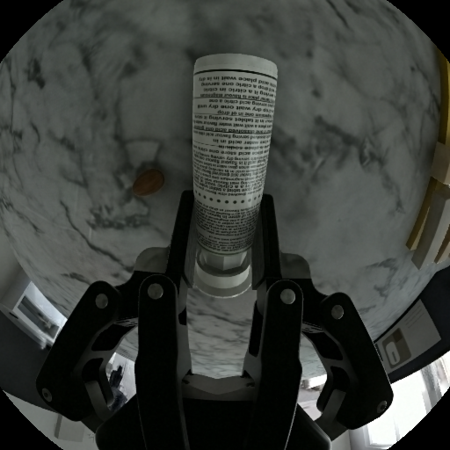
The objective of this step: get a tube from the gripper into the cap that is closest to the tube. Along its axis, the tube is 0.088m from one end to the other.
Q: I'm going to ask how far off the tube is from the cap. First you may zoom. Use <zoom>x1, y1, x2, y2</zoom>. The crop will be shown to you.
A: <zoom>100, 60, 340, 300</zoom>
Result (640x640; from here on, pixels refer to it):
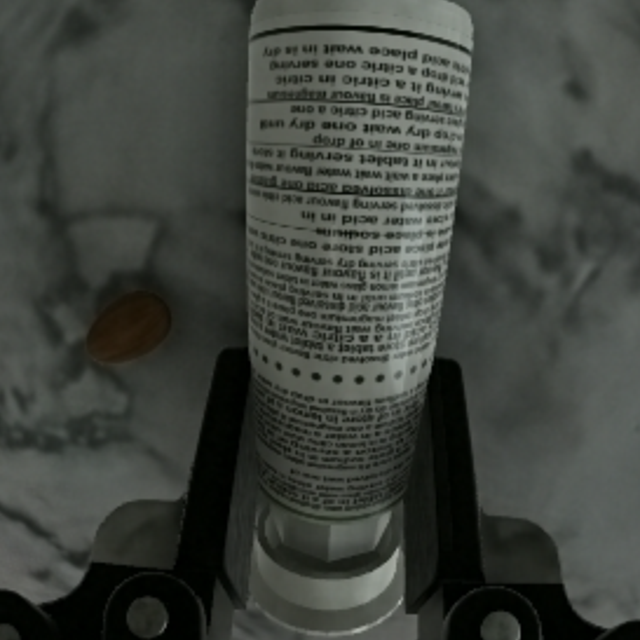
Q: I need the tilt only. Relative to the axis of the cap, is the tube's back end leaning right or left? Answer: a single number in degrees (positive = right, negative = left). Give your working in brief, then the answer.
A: Leading end at [330, 516]
50 mm back along its center line: [346, 267]
If it were straight, that would be at [344, 261]
The difference has a component of 2.7 px right
At about 6.72 px/mm, that's 2.7 / 6.72 = 0.4 mm
Its back end leans asin(0.4 / 50) = 0° that way
Answer: 0
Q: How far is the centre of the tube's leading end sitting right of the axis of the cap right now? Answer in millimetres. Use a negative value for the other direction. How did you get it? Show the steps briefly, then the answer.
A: Leading end at [330, 516], cap at [328, 526]
Gap along the axis ≈ 1.3 mm
Pushed straight in, it lands at [329, 521]
Its miss has a component of 1.0 px right
Scale that way ≈ 5.02 px/mm
Offset = 1.0 / 5.02 = 0.2 mm
Answer: 0.2
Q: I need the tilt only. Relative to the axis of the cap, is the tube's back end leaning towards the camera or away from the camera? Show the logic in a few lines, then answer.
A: Leading end at [330, 516]
50 mm back along its center line: [346, 267]
If it were straight, that would be at [344, 261]
The difference has a component of 4.9 px towards the camera
At about 1.36 px/mm, that's 4.9 / 1.36 = 3.6 mm
Its back end leans asin(3.6 / 50) = 4° that way, so its leading end points away from the camera
Answer: towards
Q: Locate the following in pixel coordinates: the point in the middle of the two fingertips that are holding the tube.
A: [338, 381]
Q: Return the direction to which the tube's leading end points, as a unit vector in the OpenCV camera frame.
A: [-0.05, 0.81, 0.59]
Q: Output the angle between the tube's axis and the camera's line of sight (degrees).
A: 45 degrees
